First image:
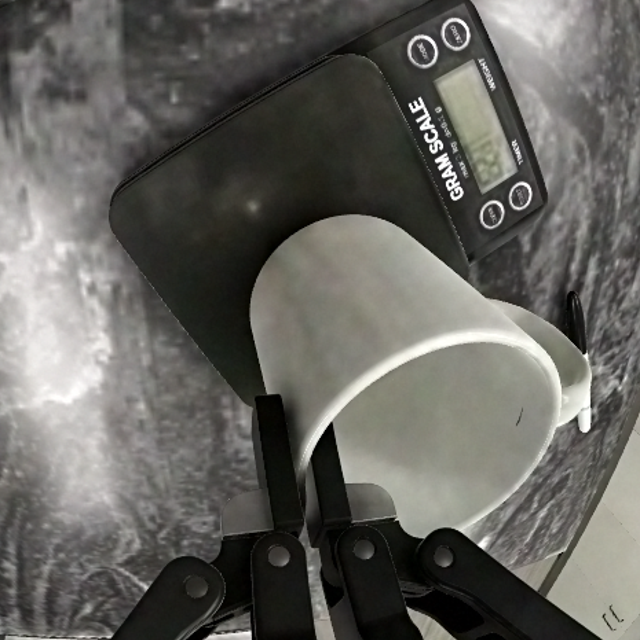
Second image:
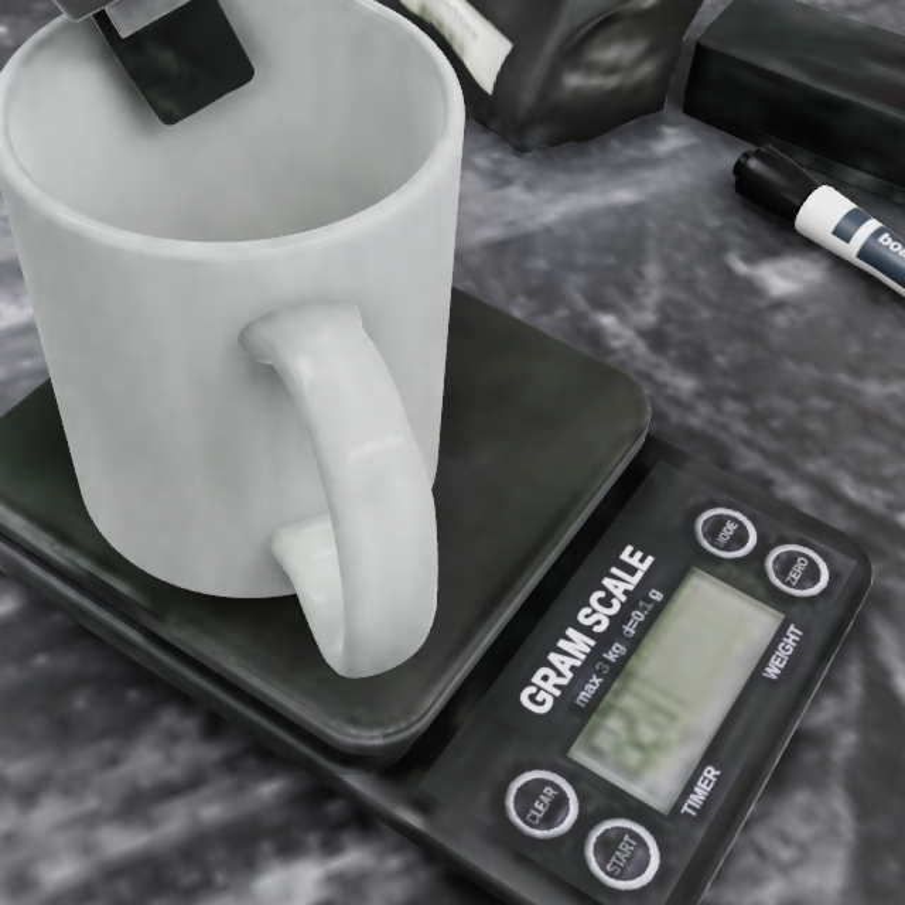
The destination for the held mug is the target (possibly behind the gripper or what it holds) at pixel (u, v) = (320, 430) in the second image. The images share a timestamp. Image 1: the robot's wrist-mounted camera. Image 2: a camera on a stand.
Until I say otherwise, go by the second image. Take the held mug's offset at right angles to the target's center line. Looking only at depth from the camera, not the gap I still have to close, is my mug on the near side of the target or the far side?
It's on the near side.

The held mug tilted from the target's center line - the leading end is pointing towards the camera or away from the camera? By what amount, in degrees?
0°

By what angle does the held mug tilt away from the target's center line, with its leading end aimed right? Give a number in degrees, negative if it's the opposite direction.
2

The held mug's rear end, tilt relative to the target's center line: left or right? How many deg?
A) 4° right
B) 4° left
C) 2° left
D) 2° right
C
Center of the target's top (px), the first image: (307, 250)
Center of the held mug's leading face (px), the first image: (343, 304)
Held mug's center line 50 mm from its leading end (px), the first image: (384, 369)
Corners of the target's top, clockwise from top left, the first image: (92, 210), (366, 40), (479, 284), (257, 421)
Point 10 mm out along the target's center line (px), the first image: (313, 258)
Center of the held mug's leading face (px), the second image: (260, 455)
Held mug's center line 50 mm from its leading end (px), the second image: (246, 292)
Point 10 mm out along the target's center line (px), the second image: (321, 402)
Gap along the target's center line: 13 mm
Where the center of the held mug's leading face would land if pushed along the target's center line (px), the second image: (262, 493)
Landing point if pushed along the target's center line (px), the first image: (334, 291)
